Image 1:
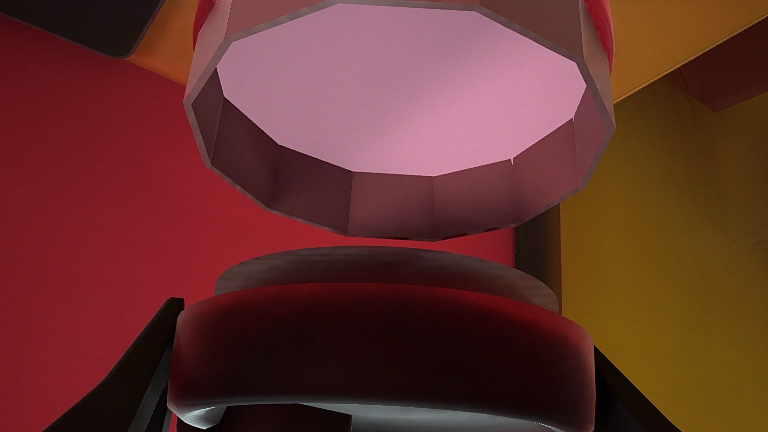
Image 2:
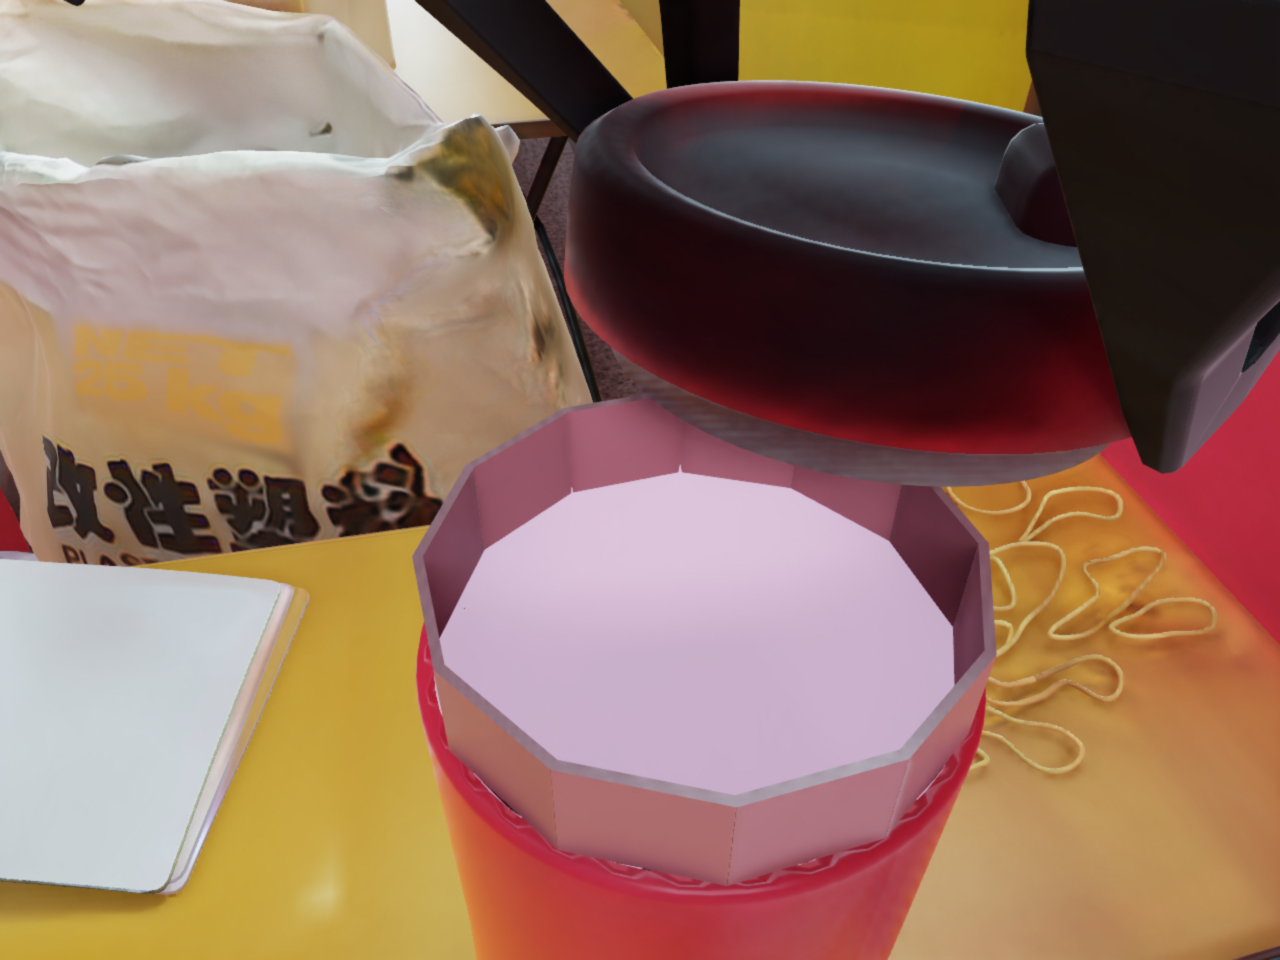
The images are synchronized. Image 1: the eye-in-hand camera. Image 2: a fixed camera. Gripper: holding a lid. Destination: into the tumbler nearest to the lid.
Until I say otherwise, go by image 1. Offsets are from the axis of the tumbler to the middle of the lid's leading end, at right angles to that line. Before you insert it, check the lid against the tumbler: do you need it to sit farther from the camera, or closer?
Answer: Closer
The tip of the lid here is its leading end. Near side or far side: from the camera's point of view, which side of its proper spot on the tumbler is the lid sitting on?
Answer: Far side
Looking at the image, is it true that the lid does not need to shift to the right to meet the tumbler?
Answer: No
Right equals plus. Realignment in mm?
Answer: 0.7 mm
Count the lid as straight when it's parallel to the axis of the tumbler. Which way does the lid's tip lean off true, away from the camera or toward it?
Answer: Toward
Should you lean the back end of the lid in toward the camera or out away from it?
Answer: toward
